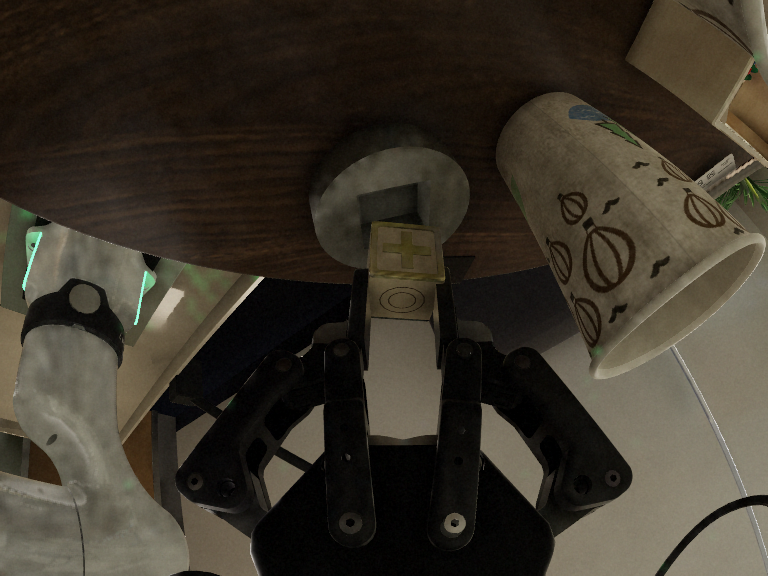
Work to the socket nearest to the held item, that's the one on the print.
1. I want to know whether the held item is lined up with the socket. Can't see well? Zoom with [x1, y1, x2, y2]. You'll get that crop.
[300, 100, 520, 320]
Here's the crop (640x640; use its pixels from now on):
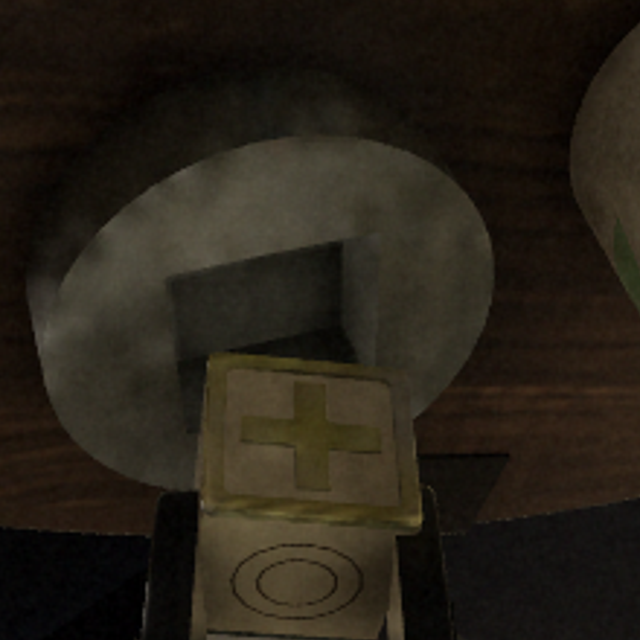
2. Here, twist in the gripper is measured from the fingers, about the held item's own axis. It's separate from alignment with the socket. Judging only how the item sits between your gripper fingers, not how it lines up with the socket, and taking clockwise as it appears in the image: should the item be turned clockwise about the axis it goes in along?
No
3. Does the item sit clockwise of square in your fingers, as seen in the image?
Yes
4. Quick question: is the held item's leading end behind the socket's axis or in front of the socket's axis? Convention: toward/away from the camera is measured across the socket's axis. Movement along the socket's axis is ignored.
Behind
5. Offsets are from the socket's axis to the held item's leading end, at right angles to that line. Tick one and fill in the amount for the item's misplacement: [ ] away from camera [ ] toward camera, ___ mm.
Away from camera, 10.1 mm
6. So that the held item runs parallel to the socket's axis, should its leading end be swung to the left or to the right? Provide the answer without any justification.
Left
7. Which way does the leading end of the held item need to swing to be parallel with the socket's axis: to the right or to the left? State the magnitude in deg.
15 degrees left
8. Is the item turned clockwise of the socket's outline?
Yes.
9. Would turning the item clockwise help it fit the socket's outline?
No.
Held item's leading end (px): (294, 428)
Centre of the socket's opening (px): (278, 338)
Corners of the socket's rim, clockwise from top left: (164, 276), (380, 231), (374, 392), (186, 436)
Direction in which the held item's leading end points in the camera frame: [0.01, -0.81, 0.58]
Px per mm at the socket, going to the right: 6.5
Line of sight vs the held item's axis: 48 degrees
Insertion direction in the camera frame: [-0.26, -0.78, 0.58]
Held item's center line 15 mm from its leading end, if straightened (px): (323, 500)
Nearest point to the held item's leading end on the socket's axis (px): (296, 380)
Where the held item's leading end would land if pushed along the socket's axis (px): (277, 386)
